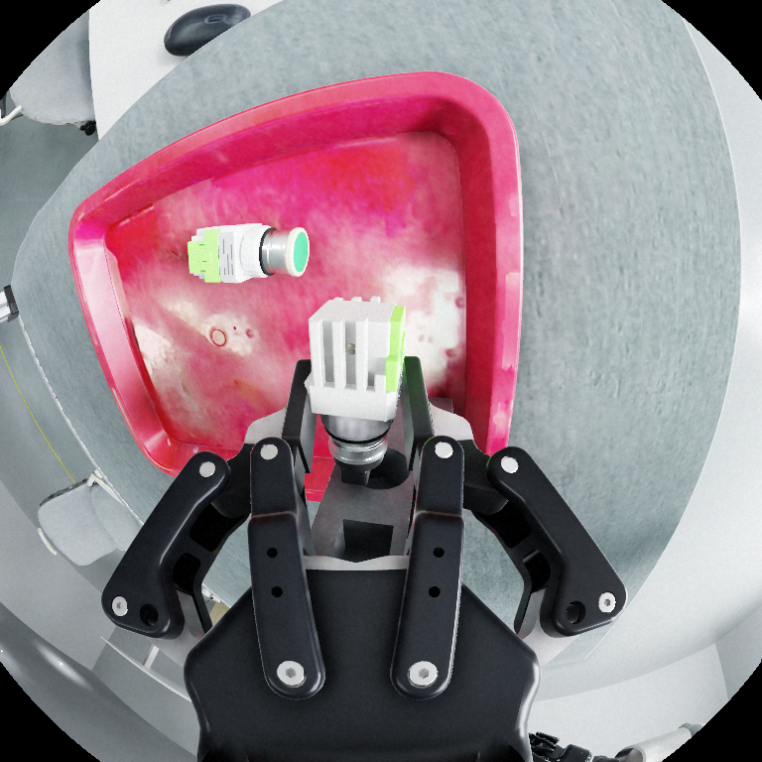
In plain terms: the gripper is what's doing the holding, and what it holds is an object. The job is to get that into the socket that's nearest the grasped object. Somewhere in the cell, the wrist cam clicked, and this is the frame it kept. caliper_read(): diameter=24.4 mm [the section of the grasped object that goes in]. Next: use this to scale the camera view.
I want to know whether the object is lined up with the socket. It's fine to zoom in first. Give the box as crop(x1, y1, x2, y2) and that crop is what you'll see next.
crop(190, 200, 550, 560)
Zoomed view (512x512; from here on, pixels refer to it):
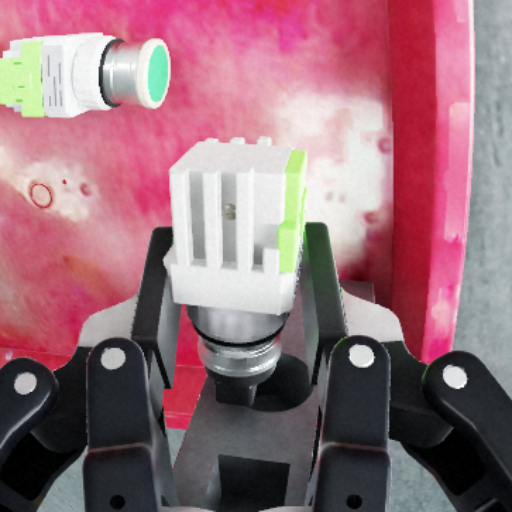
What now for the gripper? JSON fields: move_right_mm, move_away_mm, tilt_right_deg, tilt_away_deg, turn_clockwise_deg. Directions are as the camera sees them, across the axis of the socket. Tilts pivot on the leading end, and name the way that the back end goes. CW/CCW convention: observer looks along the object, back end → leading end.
{"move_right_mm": 9.5, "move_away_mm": 3.5, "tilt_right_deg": 0, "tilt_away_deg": 1, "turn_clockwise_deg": 0}
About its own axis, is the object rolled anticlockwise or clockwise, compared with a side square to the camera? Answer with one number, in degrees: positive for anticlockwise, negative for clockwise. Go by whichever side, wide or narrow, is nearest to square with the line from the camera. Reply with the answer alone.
-12
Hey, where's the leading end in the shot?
(240, 382)
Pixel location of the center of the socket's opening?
(270, 379)
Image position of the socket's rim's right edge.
(314, 379)
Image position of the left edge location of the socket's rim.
(226, 379)
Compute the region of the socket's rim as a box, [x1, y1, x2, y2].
[226, 351, 314, 412]
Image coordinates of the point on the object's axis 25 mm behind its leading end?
(238, 318)
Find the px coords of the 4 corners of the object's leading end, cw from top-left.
(229, 357), (263, 361), (252, 409), (214, 404)
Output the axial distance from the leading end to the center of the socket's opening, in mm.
2
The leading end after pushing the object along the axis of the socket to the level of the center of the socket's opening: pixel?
(240, 387)
